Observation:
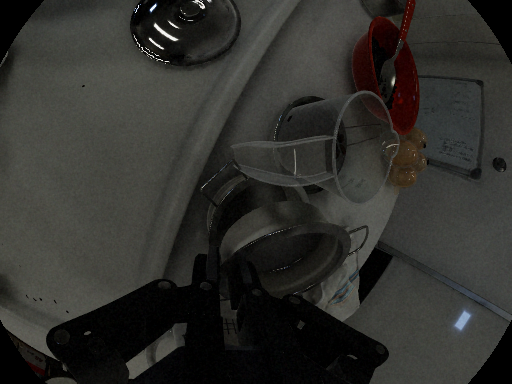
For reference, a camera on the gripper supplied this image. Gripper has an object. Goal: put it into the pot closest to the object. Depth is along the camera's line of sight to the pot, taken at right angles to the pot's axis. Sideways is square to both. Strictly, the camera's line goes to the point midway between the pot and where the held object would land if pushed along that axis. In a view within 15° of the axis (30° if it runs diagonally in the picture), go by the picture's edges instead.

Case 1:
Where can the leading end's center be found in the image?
(275, 242)
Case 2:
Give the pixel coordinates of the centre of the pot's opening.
(266, 230)
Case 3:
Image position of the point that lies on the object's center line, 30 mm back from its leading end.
(287, 274)
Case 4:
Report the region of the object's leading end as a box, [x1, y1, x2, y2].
[220, 199, 324, 271]
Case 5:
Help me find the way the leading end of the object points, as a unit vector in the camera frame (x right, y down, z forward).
[-0.22, -0.58, 0.78]
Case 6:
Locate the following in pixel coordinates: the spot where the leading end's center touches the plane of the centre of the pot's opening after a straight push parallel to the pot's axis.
(264, 232)
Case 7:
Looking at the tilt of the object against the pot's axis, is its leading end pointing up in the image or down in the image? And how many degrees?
Up, 21.2°
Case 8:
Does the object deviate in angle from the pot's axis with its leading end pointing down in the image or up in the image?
Up
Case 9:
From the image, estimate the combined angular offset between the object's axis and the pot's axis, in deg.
22.2°
